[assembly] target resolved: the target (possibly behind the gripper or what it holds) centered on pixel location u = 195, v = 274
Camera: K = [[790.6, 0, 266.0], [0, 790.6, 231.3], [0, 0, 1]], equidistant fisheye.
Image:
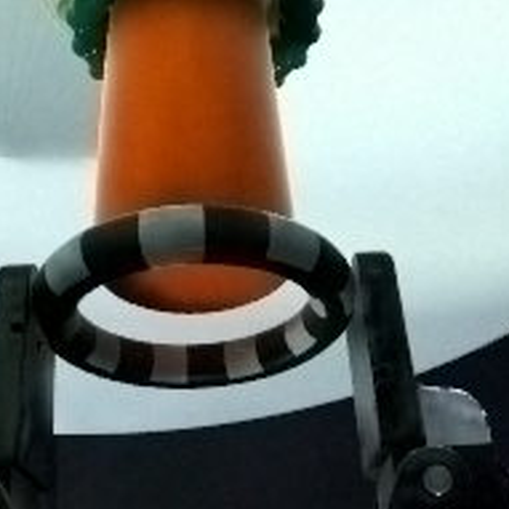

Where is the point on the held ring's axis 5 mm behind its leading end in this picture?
(193, 311)
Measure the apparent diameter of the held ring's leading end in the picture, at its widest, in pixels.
308
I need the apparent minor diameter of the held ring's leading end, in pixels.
153
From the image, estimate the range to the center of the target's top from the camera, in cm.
15.3 cm
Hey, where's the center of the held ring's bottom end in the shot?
(192, 287)
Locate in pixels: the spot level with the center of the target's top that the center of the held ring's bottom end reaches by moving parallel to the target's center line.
(191, 266)
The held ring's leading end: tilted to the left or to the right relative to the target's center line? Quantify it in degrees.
0°
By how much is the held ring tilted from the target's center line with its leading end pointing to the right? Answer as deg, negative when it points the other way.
0
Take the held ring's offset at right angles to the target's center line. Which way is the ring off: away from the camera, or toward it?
toward
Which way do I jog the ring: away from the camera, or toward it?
away
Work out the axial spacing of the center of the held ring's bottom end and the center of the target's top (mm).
4.6
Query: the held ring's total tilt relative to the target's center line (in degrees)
1
